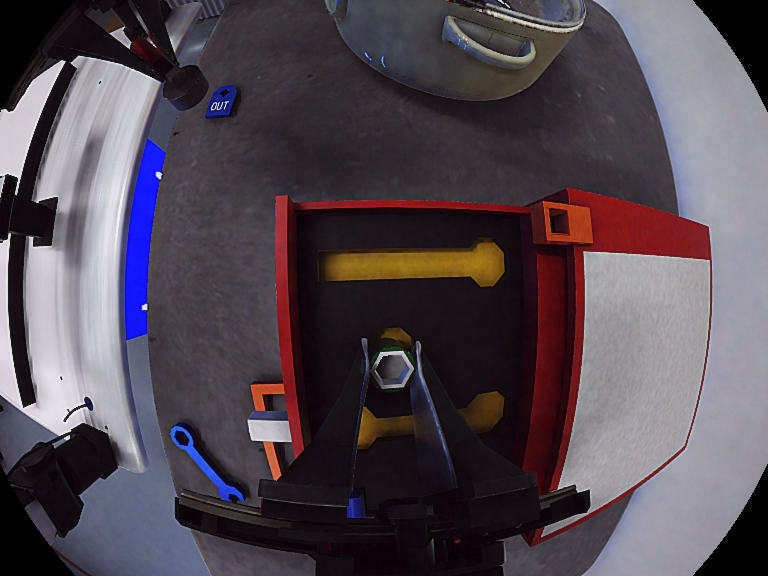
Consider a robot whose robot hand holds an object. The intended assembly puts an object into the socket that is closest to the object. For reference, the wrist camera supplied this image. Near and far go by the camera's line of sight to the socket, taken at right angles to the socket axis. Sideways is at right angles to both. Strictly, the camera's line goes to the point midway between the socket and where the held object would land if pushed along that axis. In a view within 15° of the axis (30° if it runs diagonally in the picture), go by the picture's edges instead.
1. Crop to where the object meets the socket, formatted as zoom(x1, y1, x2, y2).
zoom(350, 300, 450, 400)
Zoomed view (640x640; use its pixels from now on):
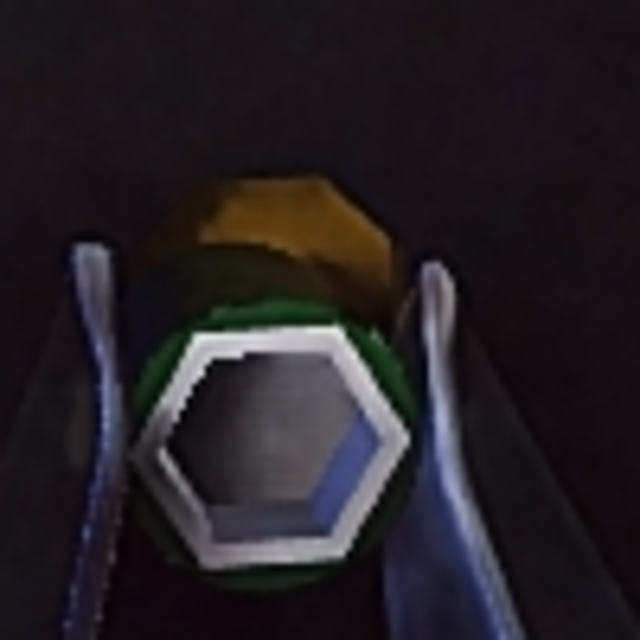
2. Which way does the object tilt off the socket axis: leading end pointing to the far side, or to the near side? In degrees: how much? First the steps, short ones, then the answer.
If it were straight, the object would be seen about 16° from end-on
It's seen about 15° from end-on
Its back end leans 16 - 15 = 1° to the near side, so its leading end points to the far side
So: far side, 1 degree
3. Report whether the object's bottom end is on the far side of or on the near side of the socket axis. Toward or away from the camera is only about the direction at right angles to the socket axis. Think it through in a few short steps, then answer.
Leading end at (228, 370), socket at (264, 320)
Gap along the axis ≈ 0.7 mm
Pushed straight in, it lands at (227, 367)
Its miss has a component of 22.8 px to the far side
Scale that way ≈ 11.45 px/mm
Offset = 22.8 / 11.45 = 2.0 mm
So: far side
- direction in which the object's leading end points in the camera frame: [-0.12, 0.00, 0.99]
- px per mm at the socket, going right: 12.0
